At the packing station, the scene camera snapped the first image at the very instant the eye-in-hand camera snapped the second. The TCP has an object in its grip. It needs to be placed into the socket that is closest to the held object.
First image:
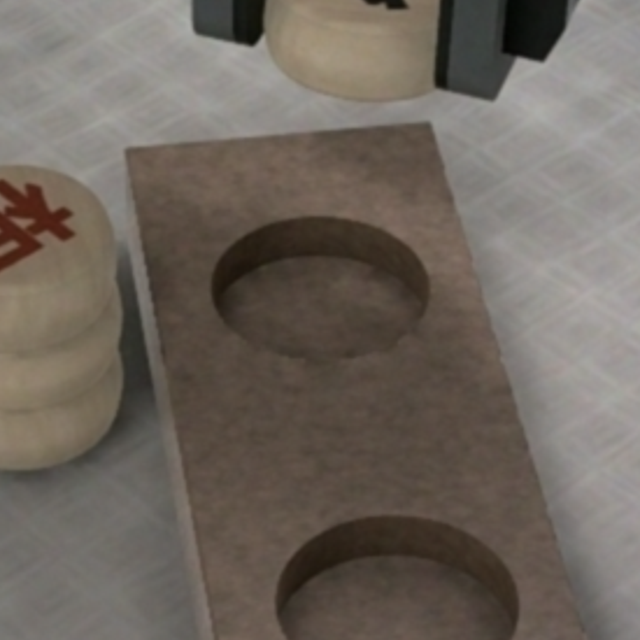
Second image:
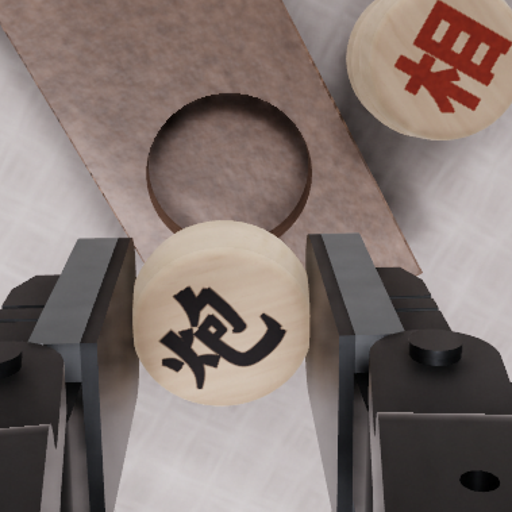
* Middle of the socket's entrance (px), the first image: (320,286)
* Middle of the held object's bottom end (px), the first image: (364,56)
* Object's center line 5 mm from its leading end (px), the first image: (367,19)
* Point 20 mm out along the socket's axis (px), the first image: (323,158)
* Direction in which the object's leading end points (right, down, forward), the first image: [-0.07, 0.82, 0.56]
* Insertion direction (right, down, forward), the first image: [-0.02, 0.74, 0.67]
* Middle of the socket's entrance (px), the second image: (229,175)
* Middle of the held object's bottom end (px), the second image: (222,294)
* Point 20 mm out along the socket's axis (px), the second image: (232,207)
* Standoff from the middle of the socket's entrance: 28.1 mm
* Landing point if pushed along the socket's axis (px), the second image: (220,235)
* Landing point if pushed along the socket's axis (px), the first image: (358,238)
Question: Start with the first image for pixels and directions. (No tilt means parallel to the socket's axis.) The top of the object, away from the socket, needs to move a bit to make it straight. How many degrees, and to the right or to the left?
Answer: 3° to the left
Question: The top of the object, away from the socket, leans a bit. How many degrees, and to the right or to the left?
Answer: 3° to the right
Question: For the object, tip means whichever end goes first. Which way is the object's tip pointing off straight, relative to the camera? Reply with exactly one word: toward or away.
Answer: toward
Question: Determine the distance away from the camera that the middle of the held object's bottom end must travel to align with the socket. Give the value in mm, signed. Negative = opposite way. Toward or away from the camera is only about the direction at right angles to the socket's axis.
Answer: -9.2
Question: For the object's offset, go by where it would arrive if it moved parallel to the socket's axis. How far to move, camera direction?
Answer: 9.2 mm toward the camera.
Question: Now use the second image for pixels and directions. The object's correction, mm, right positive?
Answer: 2.1 mm
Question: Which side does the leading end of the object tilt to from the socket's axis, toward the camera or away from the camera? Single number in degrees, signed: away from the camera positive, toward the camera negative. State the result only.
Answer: -8
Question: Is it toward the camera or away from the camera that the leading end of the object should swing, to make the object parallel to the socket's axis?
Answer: Away
